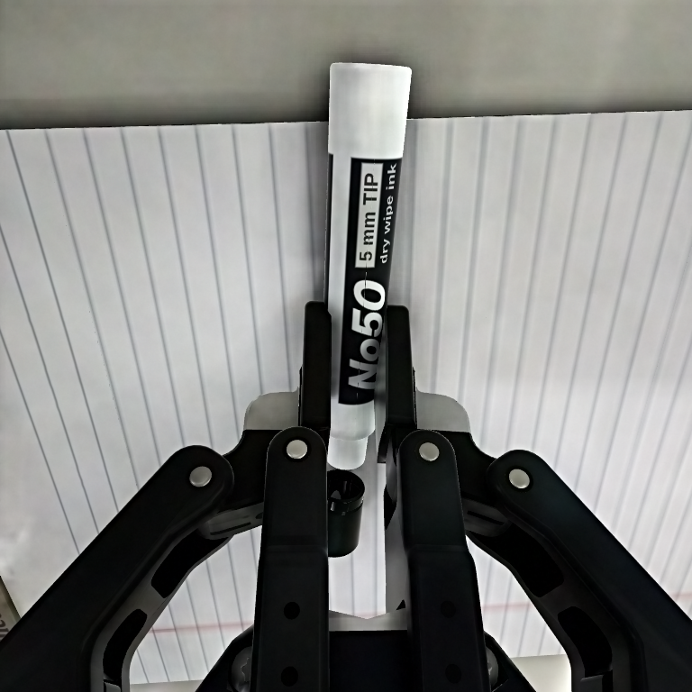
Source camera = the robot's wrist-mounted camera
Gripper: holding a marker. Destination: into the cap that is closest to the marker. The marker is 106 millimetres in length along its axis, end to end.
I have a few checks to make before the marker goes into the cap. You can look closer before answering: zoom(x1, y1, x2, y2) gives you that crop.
zoom(170, 270, 420, 520)
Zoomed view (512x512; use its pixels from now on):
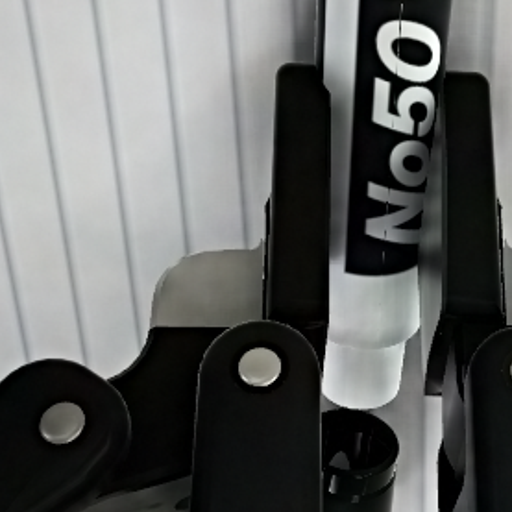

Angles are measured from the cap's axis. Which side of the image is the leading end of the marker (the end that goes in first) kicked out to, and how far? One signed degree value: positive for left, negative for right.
-4°

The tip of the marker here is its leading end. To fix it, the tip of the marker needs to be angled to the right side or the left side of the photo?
It needs to be angled to the left side.

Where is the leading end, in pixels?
(359, 382)

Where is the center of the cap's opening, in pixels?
(350, 440)

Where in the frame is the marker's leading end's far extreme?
(363, 358)

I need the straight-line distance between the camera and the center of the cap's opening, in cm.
16.9 cm

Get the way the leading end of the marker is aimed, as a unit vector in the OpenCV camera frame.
[-0.05, 0.89, 0.45]

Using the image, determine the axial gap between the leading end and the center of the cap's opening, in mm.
10.9 mm

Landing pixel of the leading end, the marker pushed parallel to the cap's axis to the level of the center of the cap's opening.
(350, 438)

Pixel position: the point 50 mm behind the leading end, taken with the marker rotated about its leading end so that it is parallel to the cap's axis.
(408, 75)
